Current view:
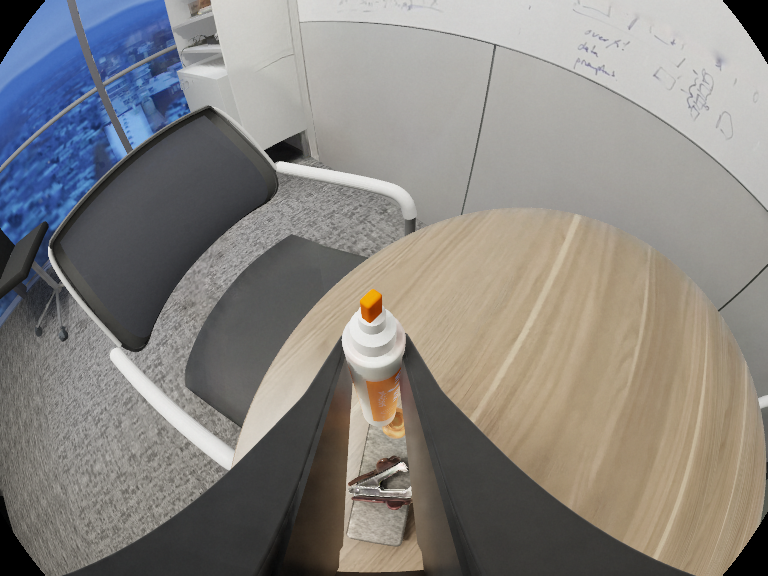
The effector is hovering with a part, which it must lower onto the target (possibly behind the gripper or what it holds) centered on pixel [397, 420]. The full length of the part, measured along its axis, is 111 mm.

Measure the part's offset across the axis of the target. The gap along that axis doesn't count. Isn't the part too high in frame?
Yes

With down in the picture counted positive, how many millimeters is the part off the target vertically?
-3.6 mm

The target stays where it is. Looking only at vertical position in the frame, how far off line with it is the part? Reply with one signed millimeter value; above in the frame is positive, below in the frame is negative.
+3.6 mm

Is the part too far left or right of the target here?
left

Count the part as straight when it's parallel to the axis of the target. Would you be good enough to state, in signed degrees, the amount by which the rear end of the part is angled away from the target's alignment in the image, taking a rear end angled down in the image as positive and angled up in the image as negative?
-2°

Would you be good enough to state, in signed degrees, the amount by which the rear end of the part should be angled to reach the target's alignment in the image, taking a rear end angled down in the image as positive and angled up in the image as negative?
+2°
